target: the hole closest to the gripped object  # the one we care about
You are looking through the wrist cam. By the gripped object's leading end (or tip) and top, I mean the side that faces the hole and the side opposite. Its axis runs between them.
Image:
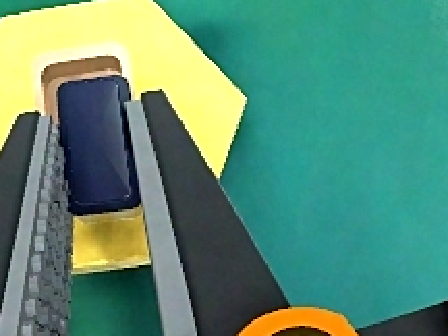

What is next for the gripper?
Shift the gripped object 0.009 m away from the camera. Then guide it straight in.
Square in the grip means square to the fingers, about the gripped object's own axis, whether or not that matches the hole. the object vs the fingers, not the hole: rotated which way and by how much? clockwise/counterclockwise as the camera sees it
clockwise, 2.2°
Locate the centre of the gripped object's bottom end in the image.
x=103, y=157
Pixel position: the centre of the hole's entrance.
x=87, y=122
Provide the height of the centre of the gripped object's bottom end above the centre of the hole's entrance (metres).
0.001 m
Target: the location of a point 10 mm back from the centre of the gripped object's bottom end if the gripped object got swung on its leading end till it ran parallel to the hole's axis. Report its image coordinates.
x=99, y=143
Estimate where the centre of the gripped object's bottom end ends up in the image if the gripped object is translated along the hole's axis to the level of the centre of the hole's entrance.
x=104, y=159
